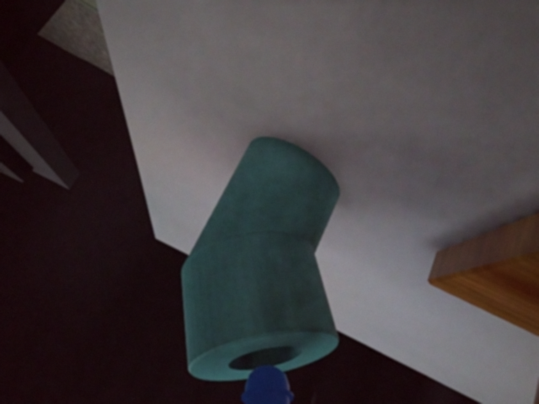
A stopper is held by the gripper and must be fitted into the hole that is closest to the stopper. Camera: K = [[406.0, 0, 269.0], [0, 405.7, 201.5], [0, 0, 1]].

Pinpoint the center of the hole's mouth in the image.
[265, 358]
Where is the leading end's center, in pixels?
[266, 370]
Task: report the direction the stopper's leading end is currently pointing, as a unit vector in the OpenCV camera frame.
[-0.02, -0.71, 0.70]
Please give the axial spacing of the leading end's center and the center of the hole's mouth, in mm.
3.0 mm
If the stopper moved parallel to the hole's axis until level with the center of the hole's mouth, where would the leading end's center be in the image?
[264, 358]
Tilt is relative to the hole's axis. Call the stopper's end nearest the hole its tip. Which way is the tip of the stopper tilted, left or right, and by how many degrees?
Right, 9.0 degrees
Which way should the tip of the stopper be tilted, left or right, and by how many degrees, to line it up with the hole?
Left, 9.0 degrees
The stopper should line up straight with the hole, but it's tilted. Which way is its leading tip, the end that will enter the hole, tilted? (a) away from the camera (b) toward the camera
a
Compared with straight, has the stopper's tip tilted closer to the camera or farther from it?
Farther from the camera.
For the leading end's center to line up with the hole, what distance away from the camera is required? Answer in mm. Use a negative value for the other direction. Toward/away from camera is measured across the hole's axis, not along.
0.1
